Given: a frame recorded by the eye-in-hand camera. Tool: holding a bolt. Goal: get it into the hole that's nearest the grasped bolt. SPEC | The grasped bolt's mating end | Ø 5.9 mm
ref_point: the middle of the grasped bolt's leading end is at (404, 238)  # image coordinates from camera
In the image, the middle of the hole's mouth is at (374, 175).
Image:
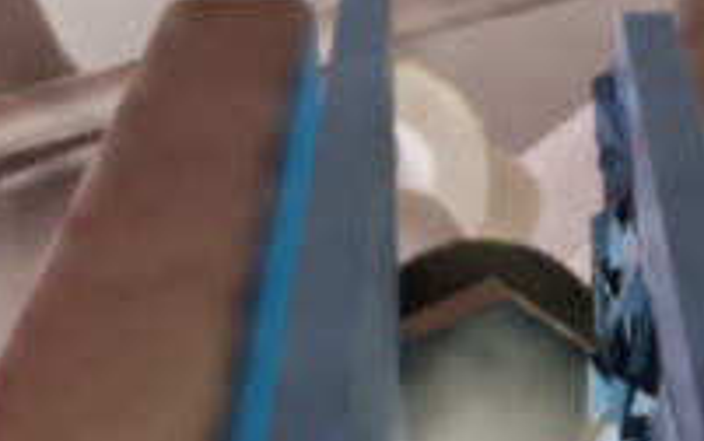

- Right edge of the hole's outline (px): (427, 175)
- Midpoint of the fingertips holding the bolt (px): (493, 224)
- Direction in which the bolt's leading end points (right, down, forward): [-0.08, -0.21, 0.97]
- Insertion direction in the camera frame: [-0.05, -0.14, 0.99]
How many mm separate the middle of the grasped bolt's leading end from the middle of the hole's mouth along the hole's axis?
Can't tell exactly when looking along the axis: roughly 1 to 16 mm. A look from the side would help.
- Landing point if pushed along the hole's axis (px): (392, 220)
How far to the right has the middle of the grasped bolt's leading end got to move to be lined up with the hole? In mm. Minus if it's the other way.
-1.1
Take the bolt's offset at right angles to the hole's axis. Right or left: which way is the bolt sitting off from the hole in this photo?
right
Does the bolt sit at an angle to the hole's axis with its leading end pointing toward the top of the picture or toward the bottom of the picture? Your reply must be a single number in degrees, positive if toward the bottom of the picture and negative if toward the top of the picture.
-4
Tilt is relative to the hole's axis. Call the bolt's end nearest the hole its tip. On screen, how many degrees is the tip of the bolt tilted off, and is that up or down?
4°, up
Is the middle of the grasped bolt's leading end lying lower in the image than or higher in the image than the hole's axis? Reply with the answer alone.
Lower
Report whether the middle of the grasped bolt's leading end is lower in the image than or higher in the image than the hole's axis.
Lower
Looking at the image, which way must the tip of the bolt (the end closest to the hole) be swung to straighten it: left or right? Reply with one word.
right
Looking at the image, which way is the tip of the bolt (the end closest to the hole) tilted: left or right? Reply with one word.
left
